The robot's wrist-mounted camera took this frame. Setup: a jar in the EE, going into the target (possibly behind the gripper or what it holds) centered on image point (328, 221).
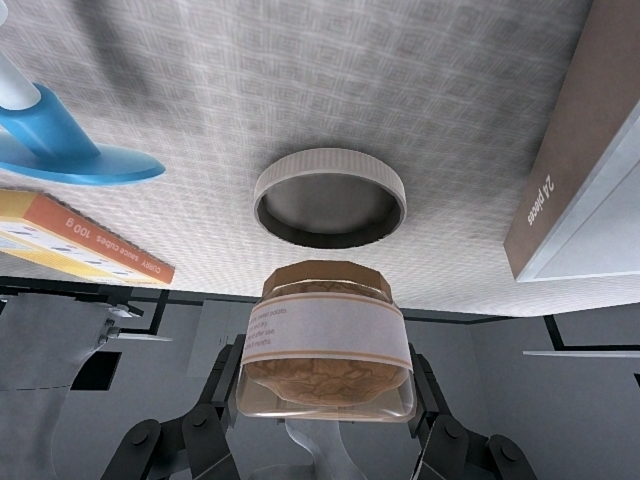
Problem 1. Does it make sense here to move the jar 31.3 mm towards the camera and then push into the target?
Not yet. Tilt the jar's rear end 10° away from the camera, pivoting on its leading end. Then make that move, and slide it straight in.
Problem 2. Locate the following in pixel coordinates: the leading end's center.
(326,291)
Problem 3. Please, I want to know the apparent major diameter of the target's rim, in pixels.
143
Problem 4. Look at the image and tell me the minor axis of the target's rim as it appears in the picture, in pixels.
74
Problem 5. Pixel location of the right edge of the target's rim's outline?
(398,222)
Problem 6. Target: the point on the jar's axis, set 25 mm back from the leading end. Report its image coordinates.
(325,333)
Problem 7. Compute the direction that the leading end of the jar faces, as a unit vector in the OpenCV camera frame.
[0.03, -0.81, 0.59]
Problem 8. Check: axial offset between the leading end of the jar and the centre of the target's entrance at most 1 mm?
No
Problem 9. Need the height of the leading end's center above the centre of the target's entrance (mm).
31.7
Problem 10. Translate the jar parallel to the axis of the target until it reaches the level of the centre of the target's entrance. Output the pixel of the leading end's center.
(327,244)
